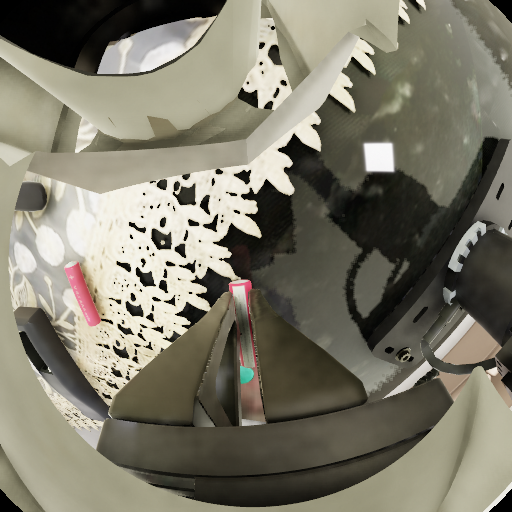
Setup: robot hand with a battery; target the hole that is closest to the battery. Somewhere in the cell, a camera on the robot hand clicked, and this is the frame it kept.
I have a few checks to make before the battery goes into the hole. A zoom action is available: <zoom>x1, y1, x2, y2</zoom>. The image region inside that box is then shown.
<zoom>190, 310, 290, 410</zoom>
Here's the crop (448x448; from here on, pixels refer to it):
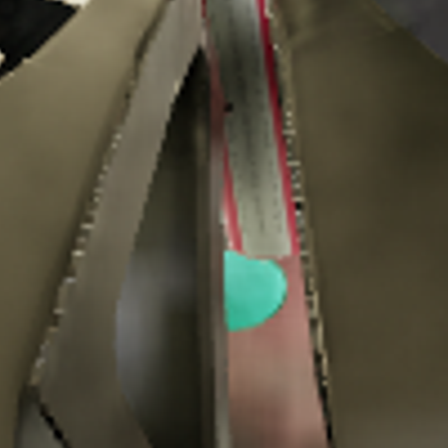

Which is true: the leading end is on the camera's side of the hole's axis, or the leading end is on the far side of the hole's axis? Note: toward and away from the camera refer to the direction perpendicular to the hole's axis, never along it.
Far side

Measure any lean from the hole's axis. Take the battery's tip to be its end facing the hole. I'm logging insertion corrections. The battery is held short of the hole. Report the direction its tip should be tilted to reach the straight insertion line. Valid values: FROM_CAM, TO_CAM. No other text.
FROM_CAM

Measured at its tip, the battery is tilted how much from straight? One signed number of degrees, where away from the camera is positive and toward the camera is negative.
-20°

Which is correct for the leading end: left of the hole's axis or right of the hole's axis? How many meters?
Right, 0.0052 m

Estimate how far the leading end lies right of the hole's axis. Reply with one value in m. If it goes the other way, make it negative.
+0.0052
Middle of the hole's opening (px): (235, 289)
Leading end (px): (275, 247)
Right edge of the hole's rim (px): (283, 282)
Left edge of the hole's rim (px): (186, 296)
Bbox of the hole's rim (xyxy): [187, 252, 284, 328]
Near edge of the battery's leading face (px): (280, 270)
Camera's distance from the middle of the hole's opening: 12.5 cm
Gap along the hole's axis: 0.0018 m
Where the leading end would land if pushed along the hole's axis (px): (276, 257)
